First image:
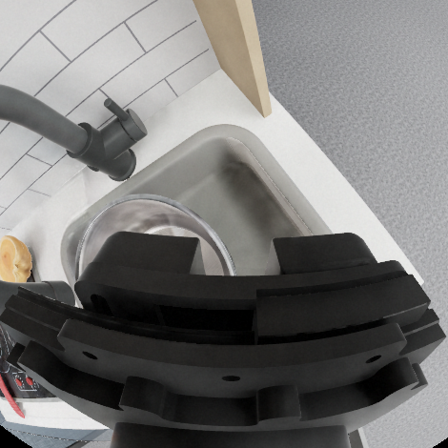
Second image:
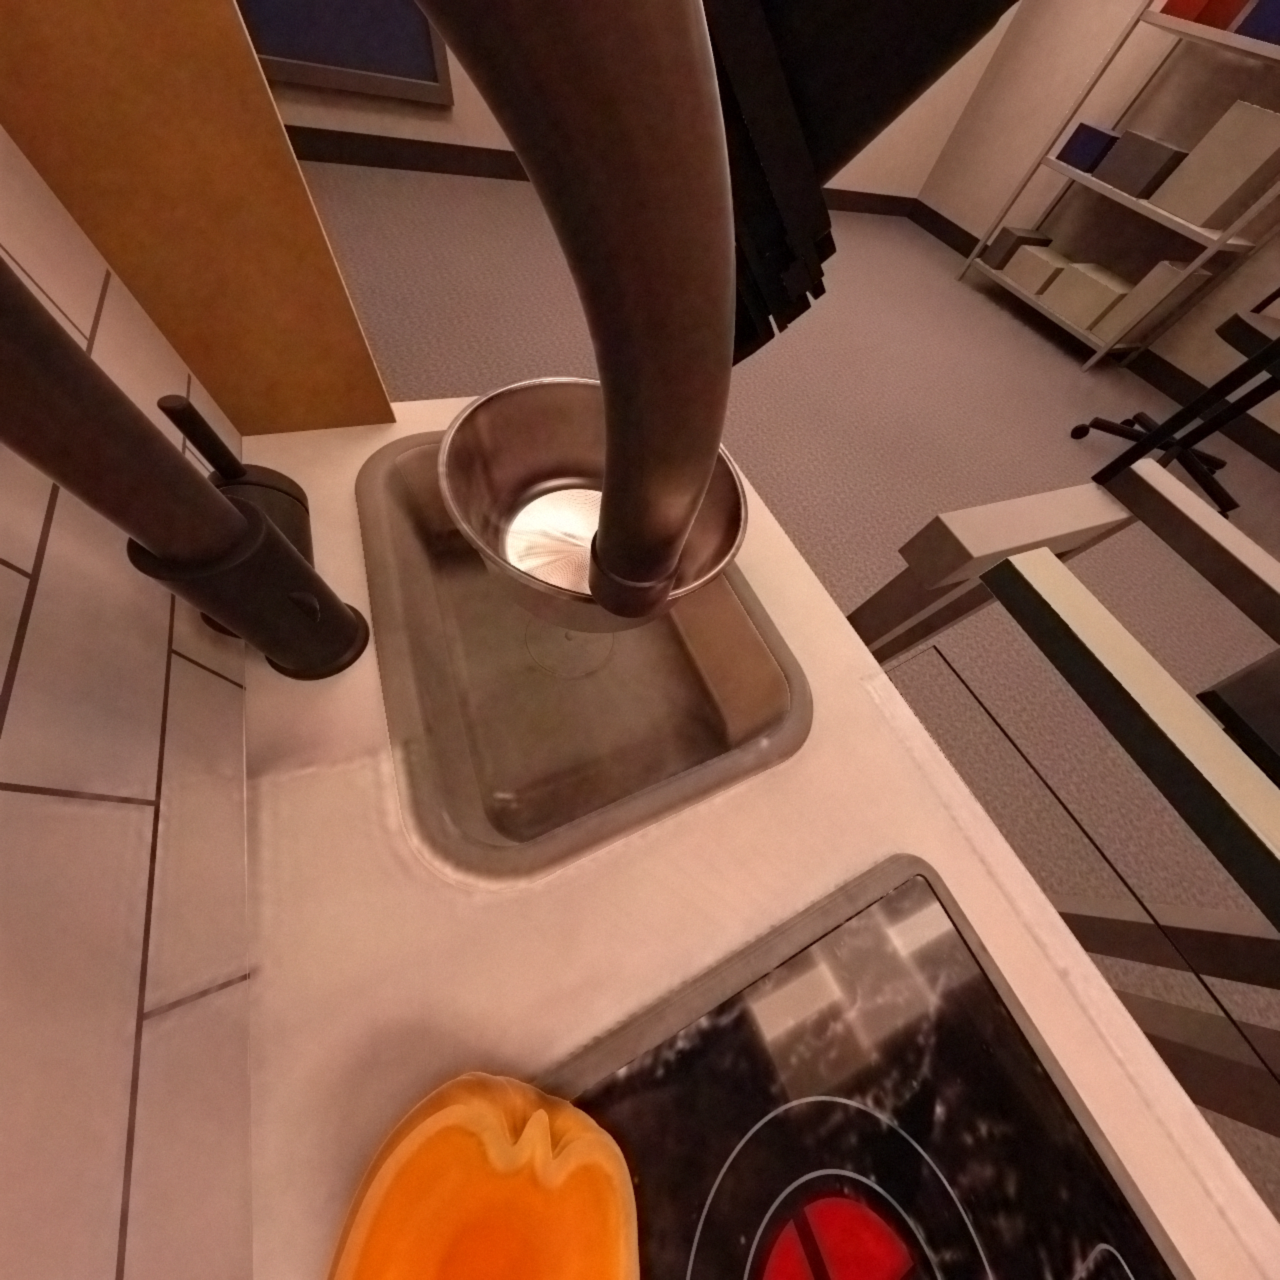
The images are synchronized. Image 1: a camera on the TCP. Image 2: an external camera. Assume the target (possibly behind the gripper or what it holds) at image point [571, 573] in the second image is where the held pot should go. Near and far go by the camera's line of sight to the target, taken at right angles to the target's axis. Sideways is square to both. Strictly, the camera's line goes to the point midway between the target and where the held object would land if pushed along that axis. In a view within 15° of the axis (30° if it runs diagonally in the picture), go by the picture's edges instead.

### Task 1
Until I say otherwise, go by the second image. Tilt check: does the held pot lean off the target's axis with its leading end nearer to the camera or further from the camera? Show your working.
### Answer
Leading end at (591, 549)
30 mm back along its center line: (599, 505)
If it were straight, that would be at (595, 503)
The difference has a component of 1.6 px nearer to the camera
At about 1.67 px/mm, that's 1.6 / 1.67 = 1.0 mm
Its rear end leans asin(1.0 / 30) = 2° that way, so its leading end points further from the camera
Final answer: Further

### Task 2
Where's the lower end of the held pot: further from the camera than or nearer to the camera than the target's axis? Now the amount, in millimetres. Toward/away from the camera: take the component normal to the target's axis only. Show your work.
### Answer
The second image: leading end at (591, 549), target at (571, 573)
The first image: leading end at (175, 276), target at (169, 265)
Let g be the gap along the axis, d the offset away from the second image's camera, and s the offset to the right in the second image
s ≈ 9.0 mm
In the second image it looks 12.6 mm out along the axis: 0.6 g + 0.8 d - 0.03 s = 12.6
In the first image it looks -2.9 mm out along the axis: 0.44 g - 0.9 d + 0.03 s = -2.9
Solving: g = 10.1 mm, d = 8.5 mm
Final answer: 8.5 mm further

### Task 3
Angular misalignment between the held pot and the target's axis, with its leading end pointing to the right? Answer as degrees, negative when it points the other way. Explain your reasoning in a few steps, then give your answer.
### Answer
Leading end at (591, 549)
30 mm back along its center line: (599, 505)
If it were straight, that would be at (595, 503)
The difference has a component of 4.5 px to the right
At about 2.33 px/mm, that's 4.5 / 2.33 = 1.9 mm
Its rear end leans asin(1.9 / 30) = 4° that way, so its leading end points to the left
Final answer: -4

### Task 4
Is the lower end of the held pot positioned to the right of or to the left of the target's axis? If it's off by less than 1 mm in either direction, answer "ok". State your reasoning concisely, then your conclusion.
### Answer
Leading end at (591, 549), target at (571, 573)
Gap along the axis ≈ 10.1 mm
Pushed straight in, it lands at (590, 562)
Its miss has a component of 17.8 px to the right
Scale that way ≈ 1.97 px/mm
Offset = 17.8 / 1.97 = 9.0 mm
Final answer: Right
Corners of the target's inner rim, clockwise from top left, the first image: (58, 239), (227, 119), (343, 270), (125, 380)
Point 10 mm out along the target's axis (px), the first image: (163, 266)
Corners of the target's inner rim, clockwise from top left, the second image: (364, 448), (632, 419), (815, 721), (449, 884)
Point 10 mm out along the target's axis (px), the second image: (571, 561)
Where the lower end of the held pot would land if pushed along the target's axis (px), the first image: (180, 274)

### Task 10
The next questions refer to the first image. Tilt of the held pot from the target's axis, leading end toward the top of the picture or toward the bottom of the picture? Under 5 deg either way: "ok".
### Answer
ok

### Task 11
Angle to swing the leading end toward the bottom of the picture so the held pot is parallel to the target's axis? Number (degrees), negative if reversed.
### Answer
4
